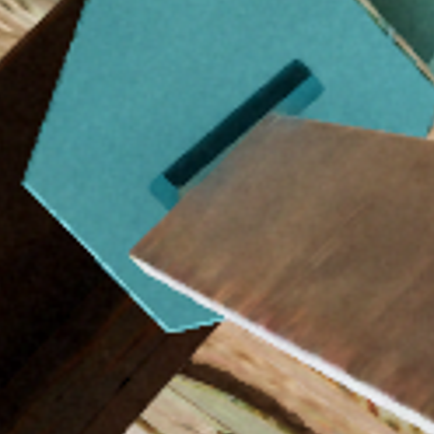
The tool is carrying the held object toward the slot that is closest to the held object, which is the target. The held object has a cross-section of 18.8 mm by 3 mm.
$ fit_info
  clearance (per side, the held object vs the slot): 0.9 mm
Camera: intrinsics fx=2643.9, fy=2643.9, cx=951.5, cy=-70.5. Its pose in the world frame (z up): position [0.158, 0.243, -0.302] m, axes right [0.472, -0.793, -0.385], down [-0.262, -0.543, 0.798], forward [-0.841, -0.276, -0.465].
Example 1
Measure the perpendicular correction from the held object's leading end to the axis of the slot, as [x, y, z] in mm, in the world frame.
[0.8, -2.1, -1.7]
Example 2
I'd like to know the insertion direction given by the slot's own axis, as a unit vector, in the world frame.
[-0.91, 0.00, -0.41]
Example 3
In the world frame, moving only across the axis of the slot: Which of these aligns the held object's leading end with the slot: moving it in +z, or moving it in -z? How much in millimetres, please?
1.7 mm -z
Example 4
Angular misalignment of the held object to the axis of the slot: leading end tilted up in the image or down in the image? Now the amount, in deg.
6° down
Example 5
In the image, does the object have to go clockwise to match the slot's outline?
Yes.
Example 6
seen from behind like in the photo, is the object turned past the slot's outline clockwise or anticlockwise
anticlockwise
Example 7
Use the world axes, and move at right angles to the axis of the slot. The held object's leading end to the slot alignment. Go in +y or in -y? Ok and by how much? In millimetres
2.1 mm -y
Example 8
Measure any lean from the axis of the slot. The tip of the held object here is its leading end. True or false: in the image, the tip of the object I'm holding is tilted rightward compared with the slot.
False
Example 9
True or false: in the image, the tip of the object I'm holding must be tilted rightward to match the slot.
True
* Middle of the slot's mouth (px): [237, 137]
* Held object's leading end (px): [210, 191]
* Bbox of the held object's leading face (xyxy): [125, 110, 293, 274]
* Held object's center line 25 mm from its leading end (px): [260, 208]
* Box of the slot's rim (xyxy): [145, 56, 327, 220]
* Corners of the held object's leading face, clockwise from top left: [125, 253], [271, 110], [293, 132], [148, 274]
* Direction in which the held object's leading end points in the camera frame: [-0.43, 0.03, 0.90]
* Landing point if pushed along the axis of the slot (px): [209, 142]
